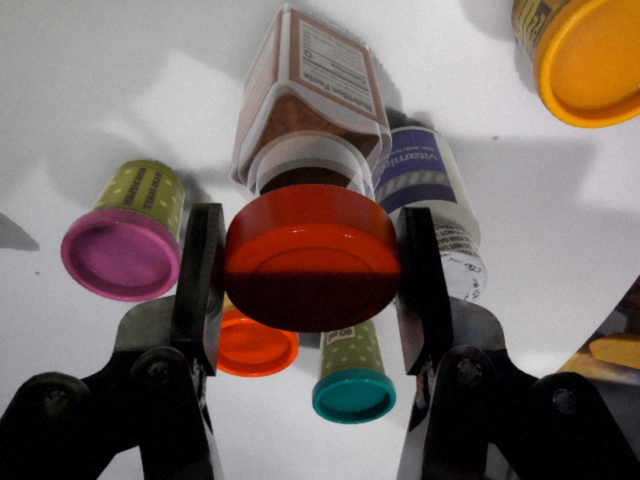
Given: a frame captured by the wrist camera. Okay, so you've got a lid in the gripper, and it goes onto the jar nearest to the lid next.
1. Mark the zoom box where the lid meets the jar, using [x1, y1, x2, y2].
[170, 100, 440, 370]
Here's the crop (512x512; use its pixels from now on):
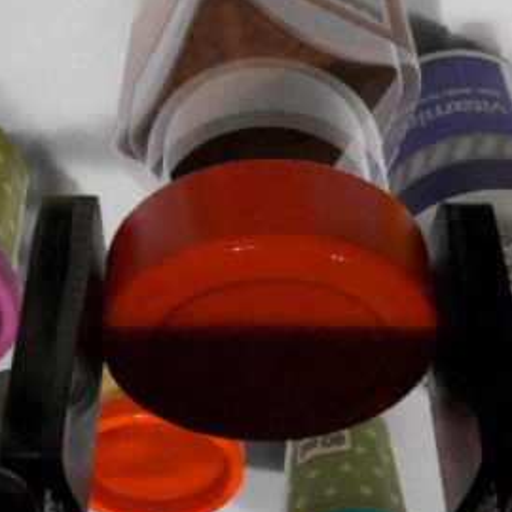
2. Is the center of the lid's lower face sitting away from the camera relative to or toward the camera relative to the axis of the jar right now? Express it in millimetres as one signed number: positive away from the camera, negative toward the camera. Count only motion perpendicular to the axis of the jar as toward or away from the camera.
-3.0
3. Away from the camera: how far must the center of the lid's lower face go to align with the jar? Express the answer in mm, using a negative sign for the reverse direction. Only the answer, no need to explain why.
3.0
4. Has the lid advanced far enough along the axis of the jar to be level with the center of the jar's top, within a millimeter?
no
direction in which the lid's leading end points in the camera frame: [-0.03, -0.75, 0.66]
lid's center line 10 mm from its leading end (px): (269, 333)
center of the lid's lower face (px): (268, 275)
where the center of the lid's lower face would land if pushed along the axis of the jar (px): (266, 203)
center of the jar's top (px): (266, 218)
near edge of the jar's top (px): (263, 110)
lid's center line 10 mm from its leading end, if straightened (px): (269, 327)
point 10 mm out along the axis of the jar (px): (267, 261)
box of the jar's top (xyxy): [141, 111, 390, 308]
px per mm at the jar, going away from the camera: 5.1
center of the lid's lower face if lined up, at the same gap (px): (268, 291)
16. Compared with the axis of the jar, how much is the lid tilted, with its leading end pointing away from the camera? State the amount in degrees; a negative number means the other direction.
-7.3
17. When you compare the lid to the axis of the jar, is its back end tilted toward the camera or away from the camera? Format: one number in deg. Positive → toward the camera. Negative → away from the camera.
-7.3
